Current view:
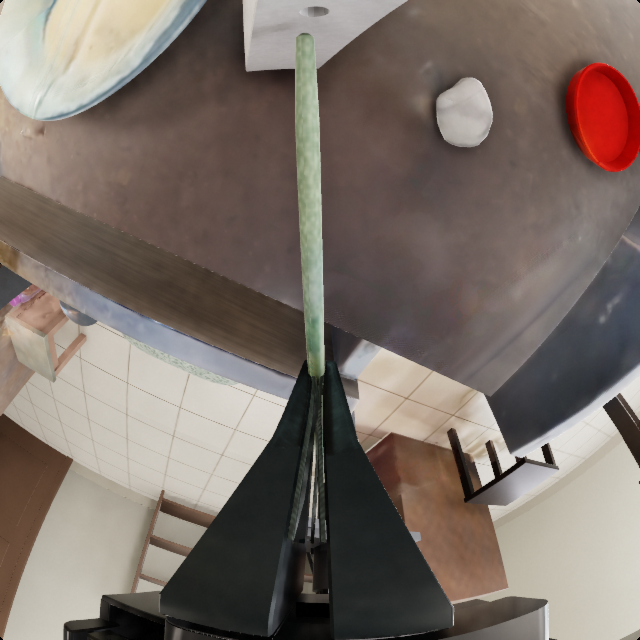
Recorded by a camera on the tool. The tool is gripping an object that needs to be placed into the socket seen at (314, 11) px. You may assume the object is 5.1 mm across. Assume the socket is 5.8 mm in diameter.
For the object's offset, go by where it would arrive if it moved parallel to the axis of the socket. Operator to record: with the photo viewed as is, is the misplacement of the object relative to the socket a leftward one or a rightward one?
Leftward
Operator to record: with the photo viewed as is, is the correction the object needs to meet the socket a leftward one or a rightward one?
Rightward
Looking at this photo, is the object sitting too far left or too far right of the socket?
It's sitting too far left.
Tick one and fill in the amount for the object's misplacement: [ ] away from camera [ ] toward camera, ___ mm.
Away from camera, 5.7 mm
